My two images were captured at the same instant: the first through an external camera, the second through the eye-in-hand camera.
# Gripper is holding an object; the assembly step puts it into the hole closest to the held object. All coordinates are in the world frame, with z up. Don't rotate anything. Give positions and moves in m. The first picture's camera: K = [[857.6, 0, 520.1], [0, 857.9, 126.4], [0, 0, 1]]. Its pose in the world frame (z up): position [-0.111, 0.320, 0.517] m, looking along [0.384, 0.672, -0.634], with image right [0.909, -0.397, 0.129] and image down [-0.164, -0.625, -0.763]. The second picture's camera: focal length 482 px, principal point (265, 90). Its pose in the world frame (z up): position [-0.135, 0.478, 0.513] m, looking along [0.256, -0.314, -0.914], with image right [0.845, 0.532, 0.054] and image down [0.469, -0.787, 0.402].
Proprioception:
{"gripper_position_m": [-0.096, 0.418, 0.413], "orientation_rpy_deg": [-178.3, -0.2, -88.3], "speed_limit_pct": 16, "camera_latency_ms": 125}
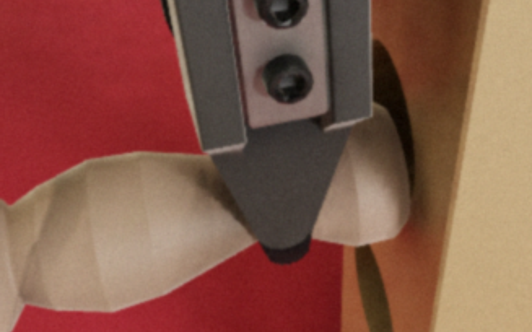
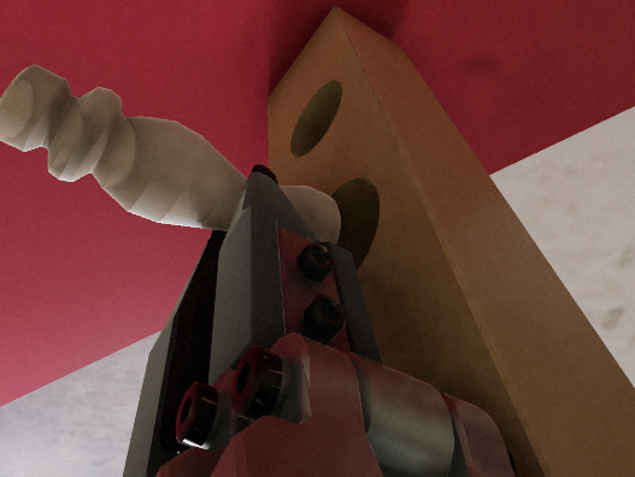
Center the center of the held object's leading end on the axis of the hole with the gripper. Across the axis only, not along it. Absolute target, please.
[-0.096, 0.425, 0.416]
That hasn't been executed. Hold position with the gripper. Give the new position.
[-0.096, 0.418, 0.413]
